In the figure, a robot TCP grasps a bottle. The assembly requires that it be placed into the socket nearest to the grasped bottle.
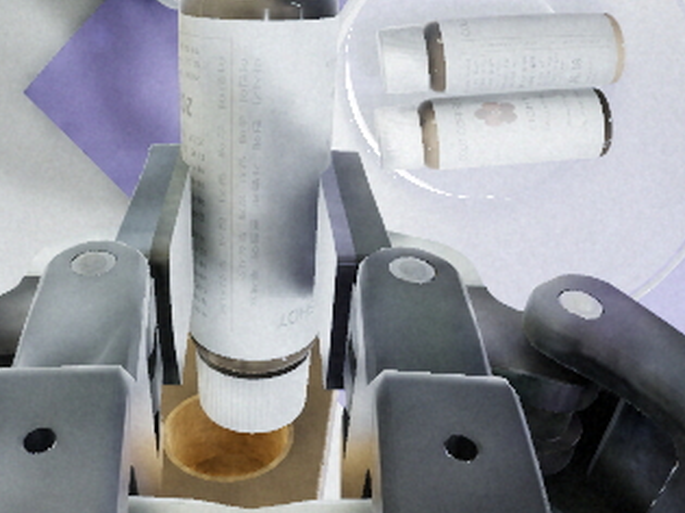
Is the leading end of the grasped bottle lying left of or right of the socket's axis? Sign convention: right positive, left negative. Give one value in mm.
5.2
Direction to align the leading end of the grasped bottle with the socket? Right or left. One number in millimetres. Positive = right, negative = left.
-5.2
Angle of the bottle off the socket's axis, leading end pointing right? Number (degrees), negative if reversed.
-1
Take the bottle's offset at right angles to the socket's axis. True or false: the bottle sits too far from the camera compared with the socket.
True
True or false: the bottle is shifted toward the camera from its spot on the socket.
False
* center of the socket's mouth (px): (227, 431)
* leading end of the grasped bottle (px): (252, 399)
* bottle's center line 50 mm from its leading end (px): (256, 158)
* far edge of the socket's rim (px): (227, 392)
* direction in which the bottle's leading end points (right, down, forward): [-0.01, 0.84, 0.54]
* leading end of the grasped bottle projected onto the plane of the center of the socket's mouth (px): (252, 426)
